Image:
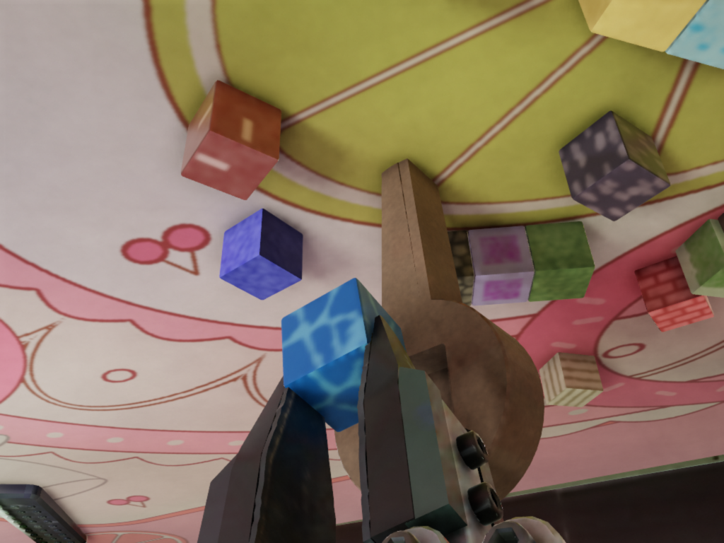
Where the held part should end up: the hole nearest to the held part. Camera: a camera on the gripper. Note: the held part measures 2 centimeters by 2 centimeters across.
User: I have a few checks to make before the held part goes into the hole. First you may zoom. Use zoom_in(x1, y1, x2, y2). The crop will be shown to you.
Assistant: zoom_in(270, 210, 510, 450)
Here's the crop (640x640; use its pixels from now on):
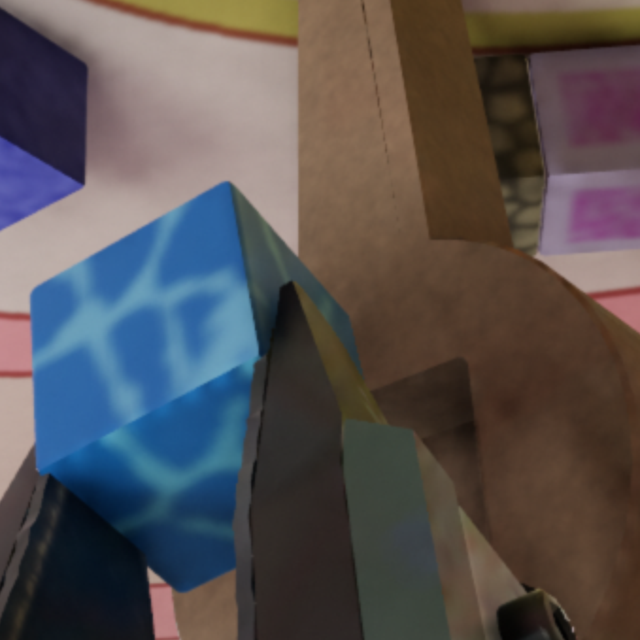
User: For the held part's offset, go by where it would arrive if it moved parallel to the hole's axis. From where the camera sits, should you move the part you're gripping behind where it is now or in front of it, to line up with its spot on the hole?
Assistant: Behind
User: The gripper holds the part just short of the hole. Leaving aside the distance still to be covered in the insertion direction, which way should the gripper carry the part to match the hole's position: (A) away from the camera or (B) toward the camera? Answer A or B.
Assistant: A
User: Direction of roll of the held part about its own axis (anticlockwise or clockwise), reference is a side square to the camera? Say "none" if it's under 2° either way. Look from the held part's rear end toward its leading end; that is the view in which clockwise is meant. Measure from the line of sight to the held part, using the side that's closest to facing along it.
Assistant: clockwise
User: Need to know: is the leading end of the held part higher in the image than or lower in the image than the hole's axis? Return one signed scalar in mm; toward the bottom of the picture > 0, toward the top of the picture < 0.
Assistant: 0.9
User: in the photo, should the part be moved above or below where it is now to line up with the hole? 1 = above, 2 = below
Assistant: 1
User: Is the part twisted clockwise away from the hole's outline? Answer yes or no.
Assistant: No
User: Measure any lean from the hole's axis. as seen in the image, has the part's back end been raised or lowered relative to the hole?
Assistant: it's been raised.
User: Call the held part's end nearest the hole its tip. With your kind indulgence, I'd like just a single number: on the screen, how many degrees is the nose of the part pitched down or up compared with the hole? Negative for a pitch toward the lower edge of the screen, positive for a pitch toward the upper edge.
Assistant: -13°
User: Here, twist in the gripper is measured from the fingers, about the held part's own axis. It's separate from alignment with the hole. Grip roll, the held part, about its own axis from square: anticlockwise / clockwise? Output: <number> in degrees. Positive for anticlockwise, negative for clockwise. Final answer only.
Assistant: -1
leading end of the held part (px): (269, 452)
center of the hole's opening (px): (380, 496)
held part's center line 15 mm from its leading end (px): (170, 353)
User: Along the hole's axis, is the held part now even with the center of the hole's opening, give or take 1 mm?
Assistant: no
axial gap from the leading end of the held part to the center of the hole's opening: 18.6 mm
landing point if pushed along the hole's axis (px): (398, 517)
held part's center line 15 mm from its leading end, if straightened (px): (148, 392)
